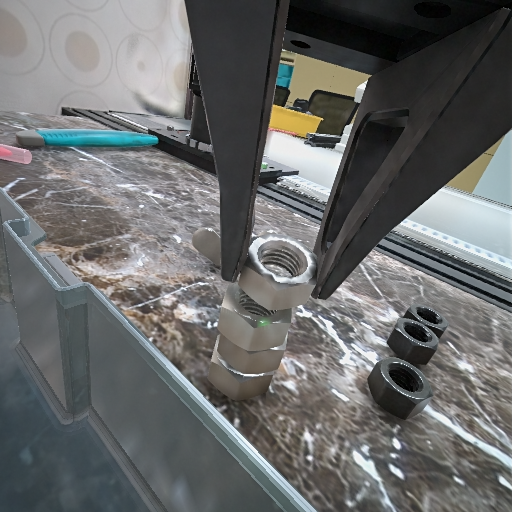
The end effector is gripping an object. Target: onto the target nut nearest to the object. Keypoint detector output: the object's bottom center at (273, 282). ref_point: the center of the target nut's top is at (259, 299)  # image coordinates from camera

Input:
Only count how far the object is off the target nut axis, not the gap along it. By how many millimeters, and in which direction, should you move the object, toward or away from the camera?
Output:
5 mm toward the camera

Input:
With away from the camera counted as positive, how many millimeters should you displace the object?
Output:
-5 mm

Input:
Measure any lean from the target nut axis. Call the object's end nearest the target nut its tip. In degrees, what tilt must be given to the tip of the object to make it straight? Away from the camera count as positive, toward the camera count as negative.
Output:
-15°
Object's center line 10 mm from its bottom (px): (281, 262)
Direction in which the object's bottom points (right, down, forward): [-0.21, 0.71, 0.68]
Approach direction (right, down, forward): [-0.22, 0.86, 0.47]
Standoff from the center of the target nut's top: 6 mm
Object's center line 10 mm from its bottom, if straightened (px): (281, 257)
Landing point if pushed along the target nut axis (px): (269, 294)
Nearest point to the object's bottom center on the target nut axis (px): (262, 286)
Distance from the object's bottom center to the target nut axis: 6 mm
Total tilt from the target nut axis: 15°
